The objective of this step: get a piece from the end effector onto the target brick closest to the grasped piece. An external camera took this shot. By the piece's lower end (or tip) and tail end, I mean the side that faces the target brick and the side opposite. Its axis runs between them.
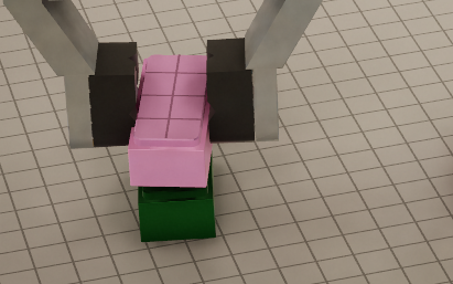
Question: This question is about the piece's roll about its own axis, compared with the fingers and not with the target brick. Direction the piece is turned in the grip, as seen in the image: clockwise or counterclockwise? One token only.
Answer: clockwise
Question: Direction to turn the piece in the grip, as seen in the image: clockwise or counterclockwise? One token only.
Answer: counterclockwise
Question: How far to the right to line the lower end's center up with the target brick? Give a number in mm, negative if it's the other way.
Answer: -0.5
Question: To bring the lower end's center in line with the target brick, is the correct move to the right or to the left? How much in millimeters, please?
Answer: left, 0.5 mm
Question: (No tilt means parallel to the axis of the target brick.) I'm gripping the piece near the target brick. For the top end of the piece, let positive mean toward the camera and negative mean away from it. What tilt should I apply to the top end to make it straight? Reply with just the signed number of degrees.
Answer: -7
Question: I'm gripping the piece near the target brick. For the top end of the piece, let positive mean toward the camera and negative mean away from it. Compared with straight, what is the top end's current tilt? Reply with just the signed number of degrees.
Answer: 7
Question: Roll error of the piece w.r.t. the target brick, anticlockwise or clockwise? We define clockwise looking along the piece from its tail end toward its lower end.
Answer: clockwise
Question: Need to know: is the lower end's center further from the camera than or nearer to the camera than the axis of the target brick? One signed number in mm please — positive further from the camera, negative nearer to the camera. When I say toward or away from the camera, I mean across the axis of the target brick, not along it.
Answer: -2.8
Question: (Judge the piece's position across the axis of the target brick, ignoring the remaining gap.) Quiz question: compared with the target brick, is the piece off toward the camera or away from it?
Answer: Toward it
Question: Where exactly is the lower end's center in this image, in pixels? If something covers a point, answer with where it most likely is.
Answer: [175, 139]
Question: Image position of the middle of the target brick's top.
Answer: [174, 154]
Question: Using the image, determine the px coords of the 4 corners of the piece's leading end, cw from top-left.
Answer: [146, 93], [219, 95], [206, 187], [130, 186]
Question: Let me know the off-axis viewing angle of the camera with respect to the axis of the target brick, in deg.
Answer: 60°
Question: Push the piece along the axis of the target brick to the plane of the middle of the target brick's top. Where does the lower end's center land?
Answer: [177, 160]
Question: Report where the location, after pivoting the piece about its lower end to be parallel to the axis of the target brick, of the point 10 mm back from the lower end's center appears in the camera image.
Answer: [172, 98]
